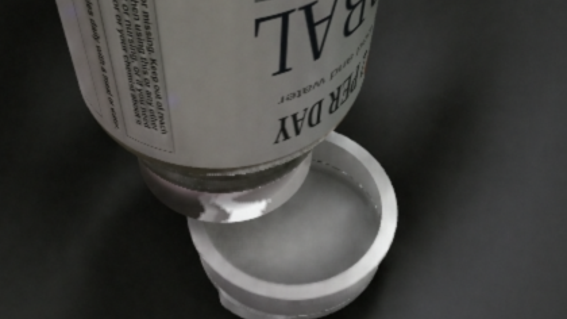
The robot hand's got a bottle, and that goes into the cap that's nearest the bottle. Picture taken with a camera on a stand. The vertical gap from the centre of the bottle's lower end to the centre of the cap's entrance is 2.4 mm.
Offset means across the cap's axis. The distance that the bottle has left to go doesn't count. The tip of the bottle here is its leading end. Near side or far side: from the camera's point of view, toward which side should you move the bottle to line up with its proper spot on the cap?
Near side

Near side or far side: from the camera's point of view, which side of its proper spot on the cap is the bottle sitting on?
Far side

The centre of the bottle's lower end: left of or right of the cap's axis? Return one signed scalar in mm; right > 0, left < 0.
-13.1

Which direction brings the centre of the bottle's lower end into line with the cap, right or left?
Right

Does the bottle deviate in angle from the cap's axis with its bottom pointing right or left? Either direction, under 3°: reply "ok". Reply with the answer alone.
ok

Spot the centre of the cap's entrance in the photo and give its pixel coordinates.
[290, 205]

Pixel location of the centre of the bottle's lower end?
[224, 149]

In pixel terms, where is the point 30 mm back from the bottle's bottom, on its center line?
[219, 38]

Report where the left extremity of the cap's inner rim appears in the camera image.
[200, 206]

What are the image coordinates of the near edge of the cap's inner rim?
[294, 285]

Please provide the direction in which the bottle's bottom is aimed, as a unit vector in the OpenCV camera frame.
[0.05, 0.52, 0.85]

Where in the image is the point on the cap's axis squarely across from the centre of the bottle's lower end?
[291, 198]

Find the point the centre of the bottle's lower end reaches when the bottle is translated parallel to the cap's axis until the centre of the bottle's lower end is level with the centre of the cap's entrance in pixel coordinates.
[225, 156]
